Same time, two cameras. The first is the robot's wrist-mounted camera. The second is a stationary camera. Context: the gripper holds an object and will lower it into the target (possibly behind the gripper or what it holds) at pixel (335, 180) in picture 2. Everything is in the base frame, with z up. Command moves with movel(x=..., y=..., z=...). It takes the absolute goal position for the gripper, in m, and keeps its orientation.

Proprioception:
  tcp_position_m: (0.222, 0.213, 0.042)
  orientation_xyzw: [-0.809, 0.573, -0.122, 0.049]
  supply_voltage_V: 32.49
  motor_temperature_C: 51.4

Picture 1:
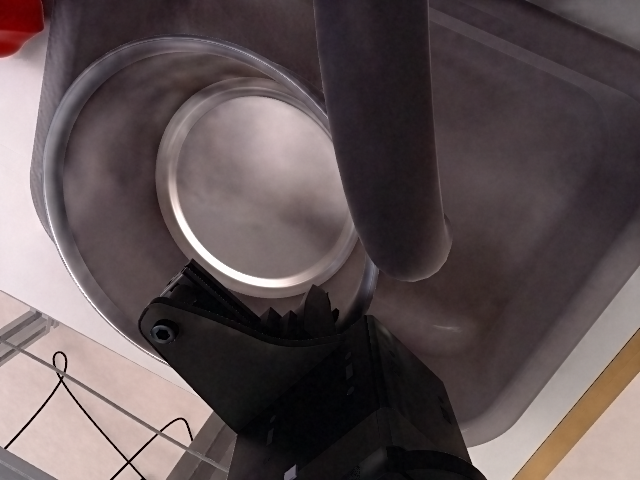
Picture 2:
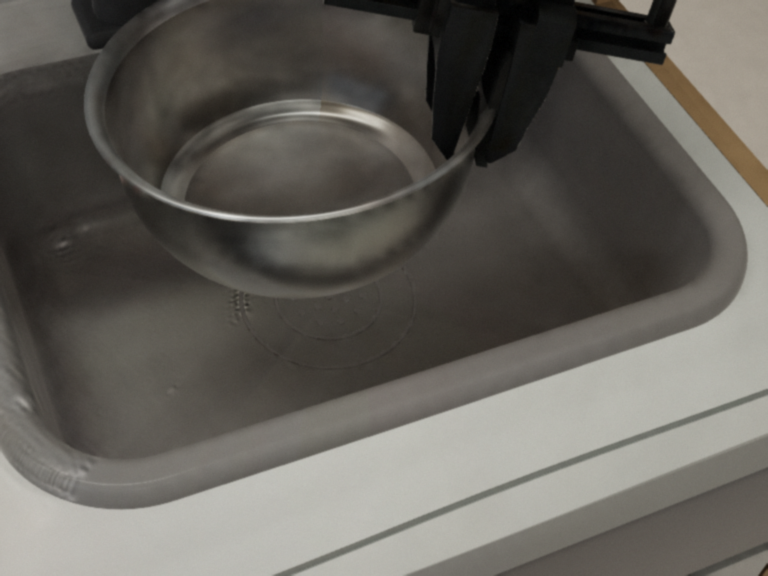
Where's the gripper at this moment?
(0.222, 0.213, 0.042)
